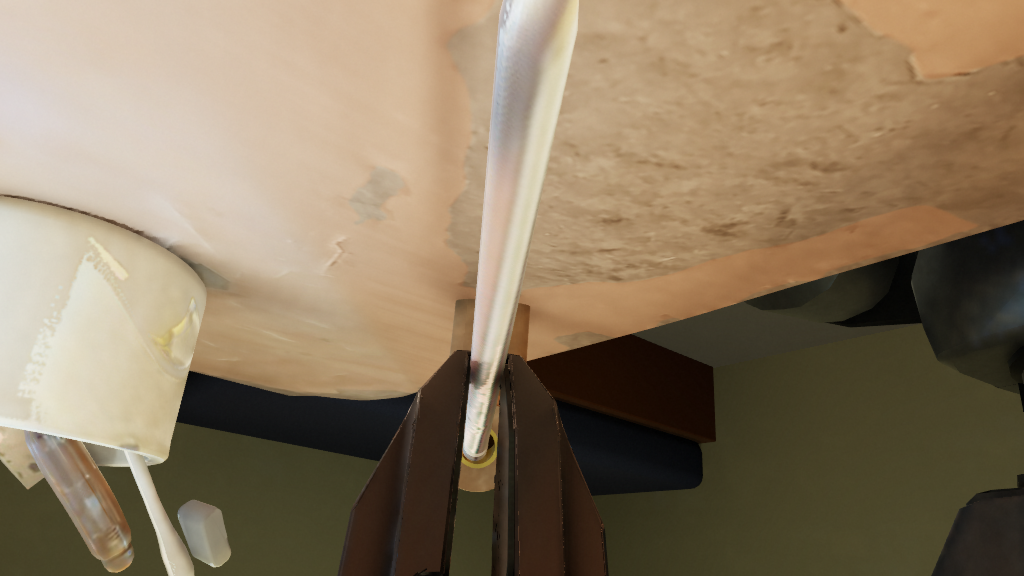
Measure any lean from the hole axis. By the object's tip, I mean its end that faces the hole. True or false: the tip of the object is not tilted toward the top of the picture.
True
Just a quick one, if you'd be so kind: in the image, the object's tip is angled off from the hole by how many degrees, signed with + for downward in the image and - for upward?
+22°
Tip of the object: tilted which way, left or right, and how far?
5° to the left
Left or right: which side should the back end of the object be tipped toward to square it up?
Left
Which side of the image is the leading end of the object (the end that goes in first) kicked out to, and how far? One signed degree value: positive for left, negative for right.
5°
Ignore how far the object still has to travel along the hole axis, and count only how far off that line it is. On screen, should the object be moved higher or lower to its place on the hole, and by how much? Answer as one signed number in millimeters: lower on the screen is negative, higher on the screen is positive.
-1.5 mm
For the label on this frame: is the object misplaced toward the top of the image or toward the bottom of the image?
Top
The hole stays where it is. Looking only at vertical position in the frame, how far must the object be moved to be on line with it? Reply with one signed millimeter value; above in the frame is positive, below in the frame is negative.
-1.5 mm
